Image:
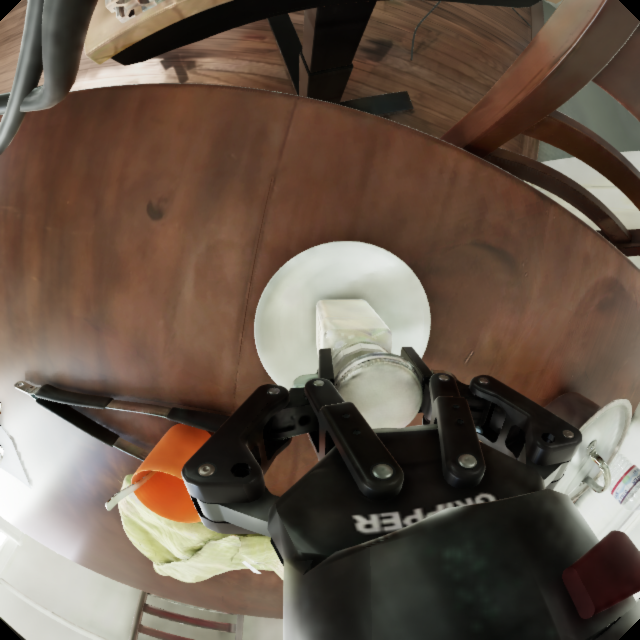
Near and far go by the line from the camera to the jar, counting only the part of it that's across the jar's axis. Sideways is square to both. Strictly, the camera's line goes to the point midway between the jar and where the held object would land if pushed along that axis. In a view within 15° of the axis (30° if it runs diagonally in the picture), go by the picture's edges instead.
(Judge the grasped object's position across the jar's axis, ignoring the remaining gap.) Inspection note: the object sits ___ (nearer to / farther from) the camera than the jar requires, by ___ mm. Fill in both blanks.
Nearer to, 2 mm
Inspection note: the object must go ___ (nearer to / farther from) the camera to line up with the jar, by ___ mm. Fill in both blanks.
Farther from, 2 mm
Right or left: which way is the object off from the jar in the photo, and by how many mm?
Right, 3 mm
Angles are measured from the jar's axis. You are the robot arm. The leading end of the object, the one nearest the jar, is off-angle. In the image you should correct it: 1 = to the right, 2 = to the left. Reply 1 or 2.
2
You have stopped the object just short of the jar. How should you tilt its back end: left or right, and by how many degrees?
Right, 3.4°
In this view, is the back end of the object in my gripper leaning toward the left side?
Yes
